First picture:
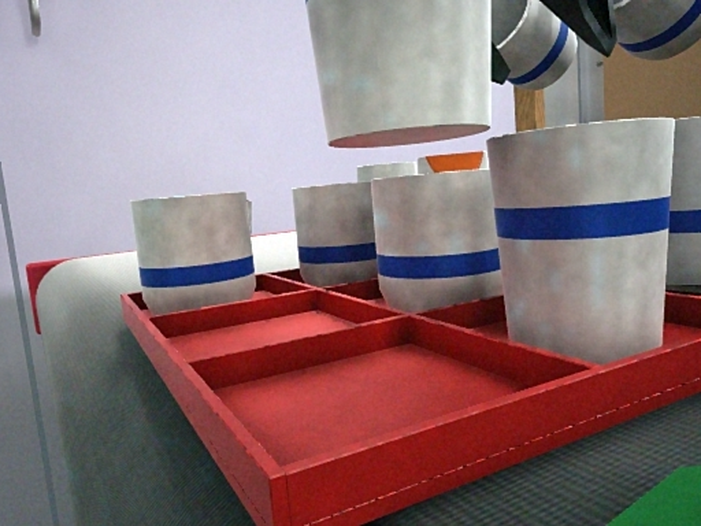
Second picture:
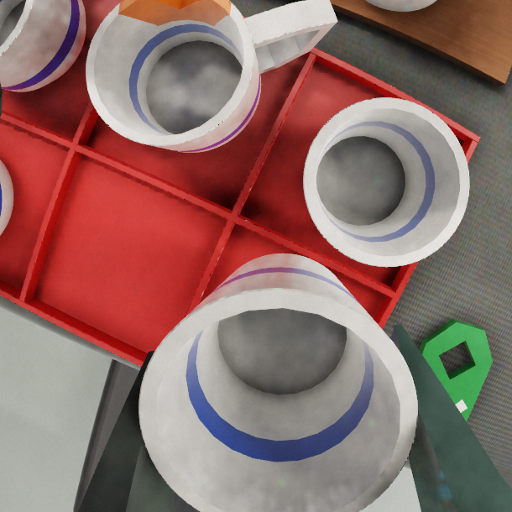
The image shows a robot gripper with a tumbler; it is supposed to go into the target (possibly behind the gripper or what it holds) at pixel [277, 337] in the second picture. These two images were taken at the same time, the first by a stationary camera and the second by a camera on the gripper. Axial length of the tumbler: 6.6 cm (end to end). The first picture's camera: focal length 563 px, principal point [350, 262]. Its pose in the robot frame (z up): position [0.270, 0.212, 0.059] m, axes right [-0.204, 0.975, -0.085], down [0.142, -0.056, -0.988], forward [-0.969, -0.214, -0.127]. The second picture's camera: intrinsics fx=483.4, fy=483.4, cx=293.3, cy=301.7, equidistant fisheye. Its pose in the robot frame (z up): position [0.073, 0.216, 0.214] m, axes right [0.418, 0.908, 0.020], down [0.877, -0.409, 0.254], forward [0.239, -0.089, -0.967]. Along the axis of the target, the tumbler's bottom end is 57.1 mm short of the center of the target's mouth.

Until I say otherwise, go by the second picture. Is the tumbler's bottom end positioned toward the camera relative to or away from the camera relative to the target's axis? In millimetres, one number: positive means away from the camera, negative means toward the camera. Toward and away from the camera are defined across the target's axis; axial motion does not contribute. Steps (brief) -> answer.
The second picture: leading end at [282, 323], target at [277, 337]
The first picture: leading end at [407, 137], target at [366, 364]
Let g be the gap along the axis, d the offset away from the second picture's camera, and s the offset to the right in the second picture
s ≈ 1.9 mm
In the second picture it looks -4.2 mm out along the axis: 0.32 g + 0.95 d - 0.01 s = -4.2
In the first picture it looks 59.7 mm out along the axis: 0.95 g - 0.24 d - 0.19 s = 59.7
Solving: g = 57.2 mm, d = -23.7 mm
Final answer: -23.7
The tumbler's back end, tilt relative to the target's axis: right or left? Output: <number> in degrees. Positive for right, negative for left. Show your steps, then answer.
Leading end at [282, 323]
50 mm back along its center line: [279, 391]
If it were straight, that would be at [282, 393]
The difference has a component of 3.1 px left
At about 4.72 px/mm, that's 3.1 / 4.72 = 0.7 mm
Its back end leans asin(0.7 / 50) = 1° that way, so its leading end points right
Final answer: -1
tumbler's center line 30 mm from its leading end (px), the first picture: [398, 23]
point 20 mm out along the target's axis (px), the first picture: [359, 287]
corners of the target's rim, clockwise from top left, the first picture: [186, 362], [408, 315], [593, 367], [279, 467]
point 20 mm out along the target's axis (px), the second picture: [276, 353]
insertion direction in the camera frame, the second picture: [-0.02, -0.25, 0.97]
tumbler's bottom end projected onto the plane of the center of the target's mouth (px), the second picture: [283, 283]
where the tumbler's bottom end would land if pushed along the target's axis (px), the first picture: [422, 341]
